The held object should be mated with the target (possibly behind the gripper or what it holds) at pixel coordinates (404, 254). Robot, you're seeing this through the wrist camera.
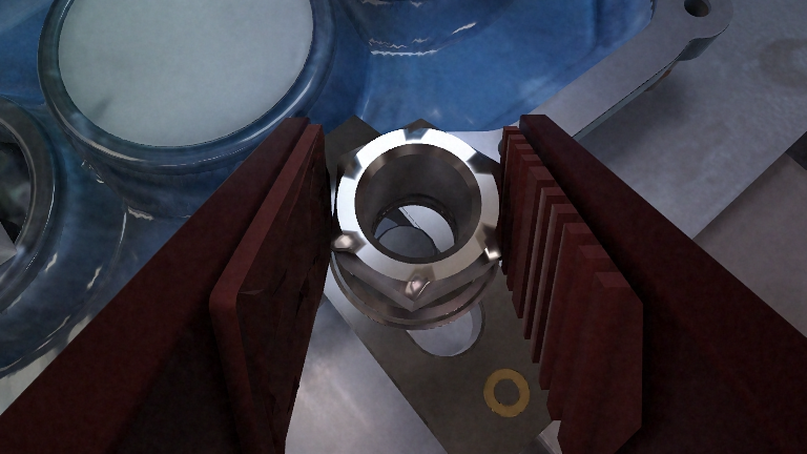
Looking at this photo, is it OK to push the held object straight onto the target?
Not yet. Move the held object 1.9 mm left. Then slide it straight on.
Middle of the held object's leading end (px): (413, 243)
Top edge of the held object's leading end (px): (413, 164)
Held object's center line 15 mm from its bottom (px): (416, 221)
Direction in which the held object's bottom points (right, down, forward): [0.00, 0.27, 0.96]
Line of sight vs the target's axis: 13.0 degrees

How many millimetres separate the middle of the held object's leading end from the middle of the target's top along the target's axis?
Unclear from nearly end-on: about 8 to 20 mm. A look from the side would help.
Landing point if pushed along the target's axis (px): (413, 258)
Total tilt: 1.1 degrees
